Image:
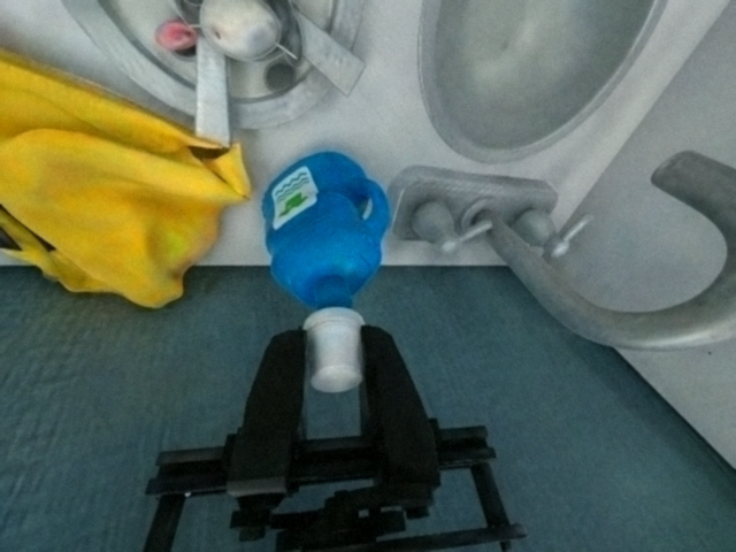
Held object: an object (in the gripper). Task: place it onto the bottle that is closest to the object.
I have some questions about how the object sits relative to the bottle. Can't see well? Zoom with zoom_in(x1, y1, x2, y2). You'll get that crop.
zoom_in(260, 290, 390, 420)
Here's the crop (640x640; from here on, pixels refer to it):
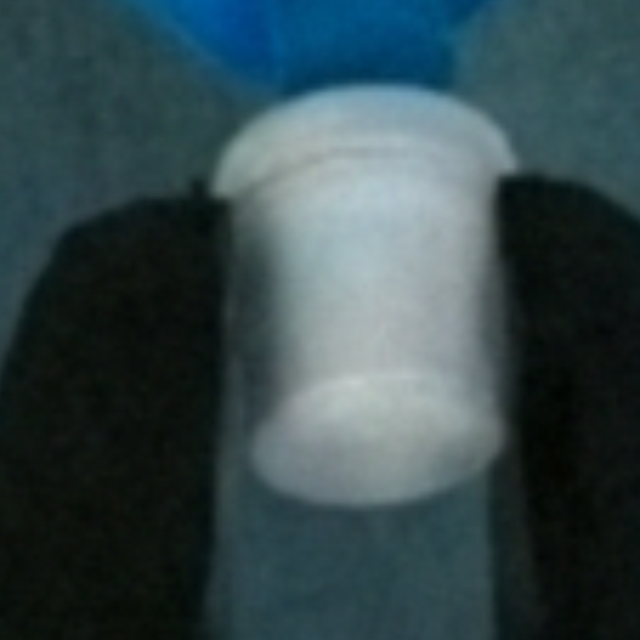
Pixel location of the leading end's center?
[366, 177]
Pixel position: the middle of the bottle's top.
[370, 83]
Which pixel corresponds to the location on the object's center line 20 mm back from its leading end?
[376, 397]
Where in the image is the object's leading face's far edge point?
[383, 260]
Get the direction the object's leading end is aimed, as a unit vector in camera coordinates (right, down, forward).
[-0.12, -0.68, 0.72]
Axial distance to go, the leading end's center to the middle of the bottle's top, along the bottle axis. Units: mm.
8 mm
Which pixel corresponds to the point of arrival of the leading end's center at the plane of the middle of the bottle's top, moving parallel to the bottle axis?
[353, 104]
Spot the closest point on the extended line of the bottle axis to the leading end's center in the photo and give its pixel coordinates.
[384, 156]
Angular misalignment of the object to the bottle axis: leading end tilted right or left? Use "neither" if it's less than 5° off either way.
Right
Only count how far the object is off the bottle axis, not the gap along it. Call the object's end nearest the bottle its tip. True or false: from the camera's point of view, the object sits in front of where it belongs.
False
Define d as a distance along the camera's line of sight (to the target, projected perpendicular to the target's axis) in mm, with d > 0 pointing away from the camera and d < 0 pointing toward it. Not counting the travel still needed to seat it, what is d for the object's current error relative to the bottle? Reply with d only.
2
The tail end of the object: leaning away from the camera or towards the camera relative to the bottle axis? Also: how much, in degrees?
0°
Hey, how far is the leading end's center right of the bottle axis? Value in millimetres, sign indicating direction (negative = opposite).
-2
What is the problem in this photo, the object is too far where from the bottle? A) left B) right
A
